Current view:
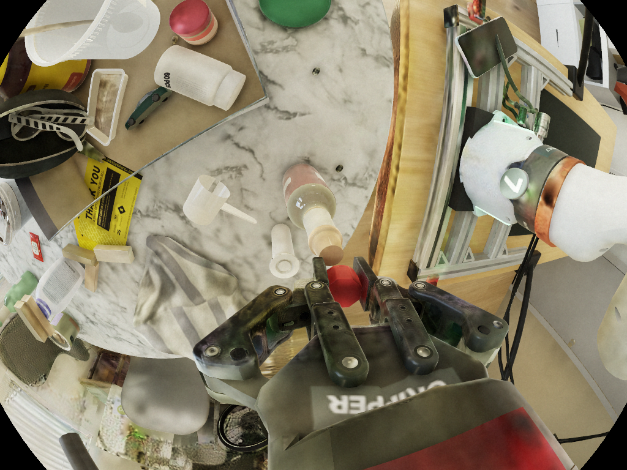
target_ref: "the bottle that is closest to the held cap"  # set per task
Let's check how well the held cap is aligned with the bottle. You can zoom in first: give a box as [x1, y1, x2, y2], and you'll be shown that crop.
[300, 220, 400, 320]
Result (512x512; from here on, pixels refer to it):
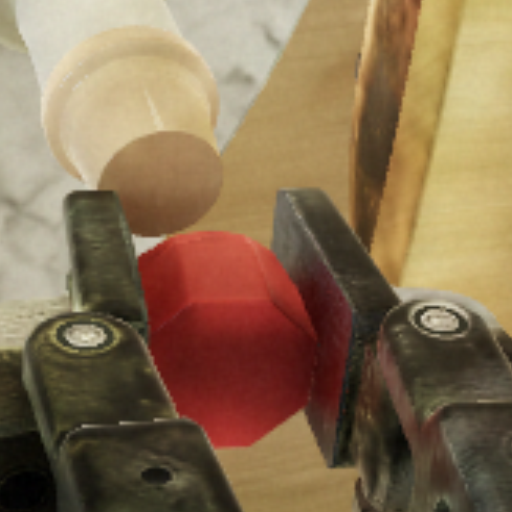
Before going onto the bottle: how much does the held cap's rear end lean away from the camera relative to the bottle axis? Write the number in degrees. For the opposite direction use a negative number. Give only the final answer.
-6
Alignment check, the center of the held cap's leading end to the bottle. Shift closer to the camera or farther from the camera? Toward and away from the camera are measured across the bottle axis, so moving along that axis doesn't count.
closer
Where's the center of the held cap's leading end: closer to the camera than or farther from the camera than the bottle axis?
farther
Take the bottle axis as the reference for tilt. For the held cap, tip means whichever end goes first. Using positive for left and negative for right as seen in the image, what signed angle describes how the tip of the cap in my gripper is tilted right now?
-3°
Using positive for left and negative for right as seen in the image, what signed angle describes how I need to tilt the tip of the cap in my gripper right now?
3°
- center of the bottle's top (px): [161, 186]
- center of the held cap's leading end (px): [201, 307]
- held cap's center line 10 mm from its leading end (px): [214, 354]
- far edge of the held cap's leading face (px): [227, 373]
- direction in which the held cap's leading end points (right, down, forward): [-0.08, -0.43, 0.90]
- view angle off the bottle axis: 37 degrees
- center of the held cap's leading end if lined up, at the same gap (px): [190, 259]
